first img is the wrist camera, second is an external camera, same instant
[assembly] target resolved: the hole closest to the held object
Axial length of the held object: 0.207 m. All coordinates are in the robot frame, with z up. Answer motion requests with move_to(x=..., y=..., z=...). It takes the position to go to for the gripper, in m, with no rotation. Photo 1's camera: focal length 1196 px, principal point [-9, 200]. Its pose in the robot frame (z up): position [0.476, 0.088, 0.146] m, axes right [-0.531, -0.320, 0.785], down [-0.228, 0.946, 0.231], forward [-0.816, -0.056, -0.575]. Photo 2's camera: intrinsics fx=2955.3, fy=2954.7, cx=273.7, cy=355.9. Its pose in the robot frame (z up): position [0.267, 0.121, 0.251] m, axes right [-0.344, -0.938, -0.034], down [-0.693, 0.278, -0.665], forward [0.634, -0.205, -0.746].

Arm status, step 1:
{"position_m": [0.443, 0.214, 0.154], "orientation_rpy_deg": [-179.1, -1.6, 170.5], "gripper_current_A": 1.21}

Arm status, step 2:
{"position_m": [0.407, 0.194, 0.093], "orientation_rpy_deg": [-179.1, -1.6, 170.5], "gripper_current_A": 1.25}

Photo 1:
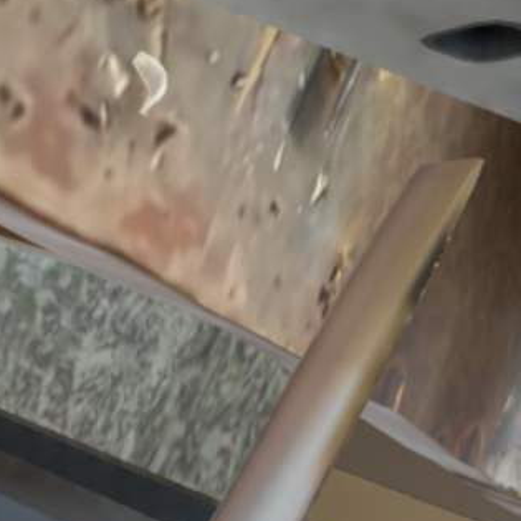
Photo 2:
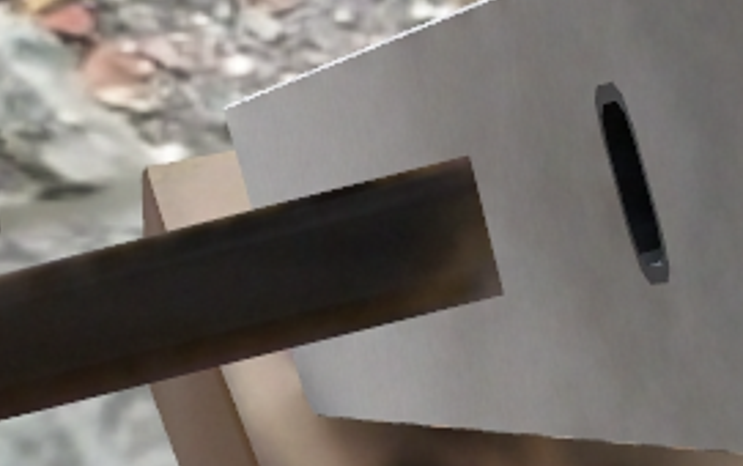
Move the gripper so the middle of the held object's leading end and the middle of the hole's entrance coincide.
move_to(x=0.407, y=0.184, z=0.093)
